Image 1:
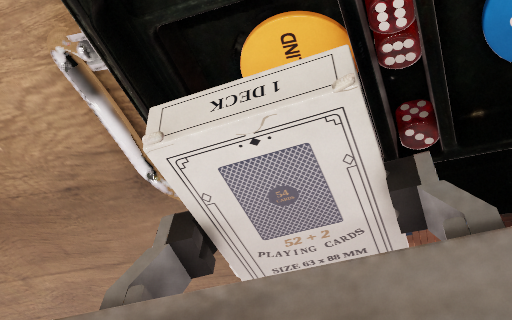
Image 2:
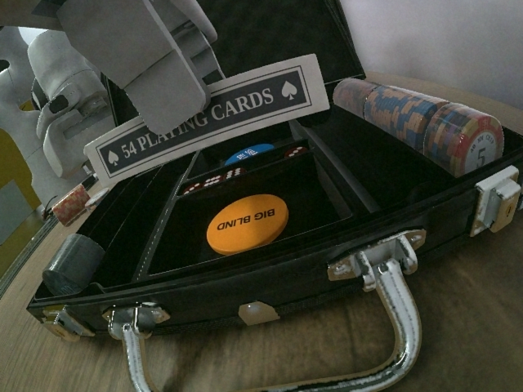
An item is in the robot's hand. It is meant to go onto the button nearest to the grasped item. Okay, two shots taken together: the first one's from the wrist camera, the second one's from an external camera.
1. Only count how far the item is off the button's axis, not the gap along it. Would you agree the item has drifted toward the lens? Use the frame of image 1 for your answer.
No

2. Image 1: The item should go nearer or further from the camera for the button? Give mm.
Nearer, 6 mm.

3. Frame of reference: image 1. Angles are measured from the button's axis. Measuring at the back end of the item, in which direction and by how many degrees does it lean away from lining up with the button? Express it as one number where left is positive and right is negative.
-6°

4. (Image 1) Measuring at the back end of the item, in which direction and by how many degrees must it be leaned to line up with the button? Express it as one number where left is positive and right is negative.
+6°

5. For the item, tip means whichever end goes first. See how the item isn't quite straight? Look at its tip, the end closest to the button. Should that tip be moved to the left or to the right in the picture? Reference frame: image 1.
Right

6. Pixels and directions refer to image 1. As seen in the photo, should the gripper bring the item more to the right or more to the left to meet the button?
It should bring it more to the right.

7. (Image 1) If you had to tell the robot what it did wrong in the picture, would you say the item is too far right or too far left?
I'd say it's too far left.
